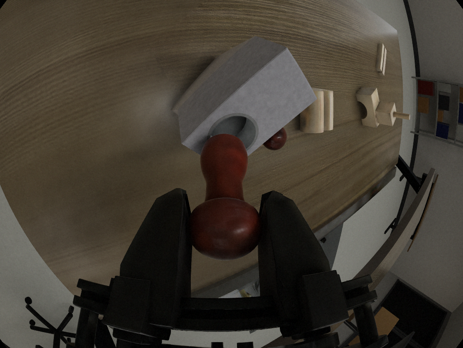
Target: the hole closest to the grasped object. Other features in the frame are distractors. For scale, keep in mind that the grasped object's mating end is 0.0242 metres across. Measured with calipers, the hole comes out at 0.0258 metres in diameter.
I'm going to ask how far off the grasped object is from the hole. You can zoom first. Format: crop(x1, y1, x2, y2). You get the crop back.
crop(150, 70, 370, 290)
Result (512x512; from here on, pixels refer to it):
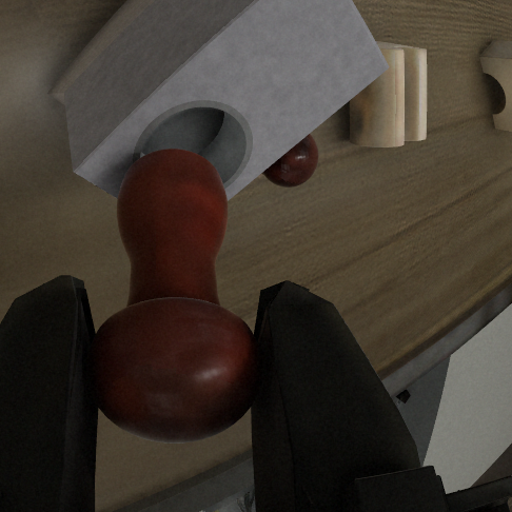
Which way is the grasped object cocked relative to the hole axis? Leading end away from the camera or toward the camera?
away
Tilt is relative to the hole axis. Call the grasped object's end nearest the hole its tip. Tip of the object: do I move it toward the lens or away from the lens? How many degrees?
Toward the lens, 7°
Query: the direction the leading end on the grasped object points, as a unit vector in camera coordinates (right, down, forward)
[-0.03, -0.69, 0.72]
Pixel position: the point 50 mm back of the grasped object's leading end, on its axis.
(174, 387)
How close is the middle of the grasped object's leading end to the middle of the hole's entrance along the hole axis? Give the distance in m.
0.005 m
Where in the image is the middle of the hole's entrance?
(194, 155)
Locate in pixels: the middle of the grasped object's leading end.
(172, 189)
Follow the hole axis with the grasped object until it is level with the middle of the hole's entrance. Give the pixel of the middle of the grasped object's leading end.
(167, 177)
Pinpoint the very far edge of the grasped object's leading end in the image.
(187, 225)
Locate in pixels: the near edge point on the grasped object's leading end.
(154, 149)
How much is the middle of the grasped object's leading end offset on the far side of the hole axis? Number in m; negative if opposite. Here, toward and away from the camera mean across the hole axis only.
0.003
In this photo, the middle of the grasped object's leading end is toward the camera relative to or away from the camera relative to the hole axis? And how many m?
away, 0.003 m
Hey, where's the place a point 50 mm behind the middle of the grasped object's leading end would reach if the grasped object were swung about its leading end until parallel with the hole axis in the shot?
(247, 384)
